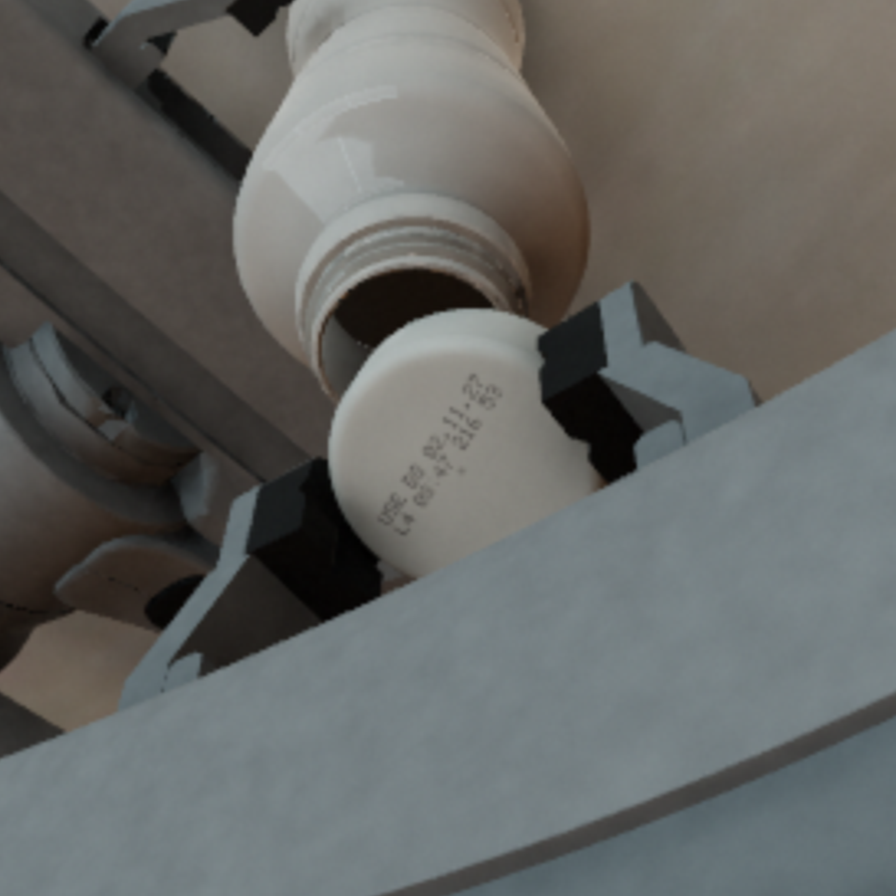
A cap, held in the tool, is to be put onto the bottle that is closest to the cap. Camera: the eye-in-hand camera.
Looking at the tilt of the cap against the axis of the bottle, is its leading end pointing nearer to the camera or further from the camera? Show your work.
Leading end at [479, 436]
10 mm back along its center line: [466, 465]
If it were straight, that would be at [483, 478]
The difference has a component of 12.4 px nearer to the camera
At about 5.89 px/mm, that's 12.4 / 5.89 = 2.1 mm
Its tail end leans asin(2.1 / 10) = 12° that way, so its leading end points further from the camera
Answer: further
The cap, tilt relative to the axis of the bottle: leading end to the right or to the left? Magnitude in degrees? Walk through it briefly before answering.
Leading end at [479, 436]
10 mm back along its center line: [466, 465]
If it were straight, that would be at [483, 478]
The difference has a component of 15.7 px to the left
At about 7.39 px/mm, that's 15.7 / 7.39 = 2.1 mm
Its tail end leans asin(2.1 / 10) = 12° that way, so its leading end points to the right
Answer: 12 degrees right
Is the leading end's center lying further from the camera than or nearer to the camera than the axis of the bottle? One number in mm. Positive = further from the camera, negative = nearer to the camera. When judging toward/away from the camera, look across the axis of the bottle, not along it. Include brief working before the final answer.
Leading end at [479, 436], bottle at [415, 353]
Gap along the axis ≈ 24.8 mm
Pushed straight on, it lands at [470, 347]
Its miss has a component of 2.9 px nearer to the camera
Scale that way ≈ 5.38 px/mm
Offset = 2.9 / 5.38 = 0.5 mm
Answer: -0.5
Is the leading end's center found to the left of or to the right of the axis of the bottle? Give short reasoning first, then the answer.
Leading end at [479, 436], bottle at [415, 353]
Gap along the axis ≈ 24.8 mm
Pushed straight on, it lands at [470, 347]
Its miss has a component of 55.6 px to the right
Scale that way ≈ 6.3 px/mm
Offset = 55.6 / 6.3 = 8.8 mm
Answer: right
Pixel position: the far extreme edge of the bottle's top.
[421, 439]
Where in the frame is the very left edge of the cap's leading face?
[348, 433]
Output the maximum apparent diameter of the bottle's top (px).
210
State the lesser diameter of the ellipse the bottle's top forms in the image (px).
178
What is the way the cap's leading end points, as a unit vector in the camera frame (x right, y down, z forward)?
[0.26, -0.20, 0.94]
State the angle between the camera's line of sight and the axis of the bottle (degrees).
31
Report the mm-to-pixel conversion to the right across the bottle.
6.3
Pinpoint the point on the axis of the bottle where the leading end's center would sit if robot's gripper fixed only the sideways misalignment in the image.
[417, 443]
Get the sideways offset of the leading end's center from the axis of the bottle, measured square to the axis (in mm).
8.8
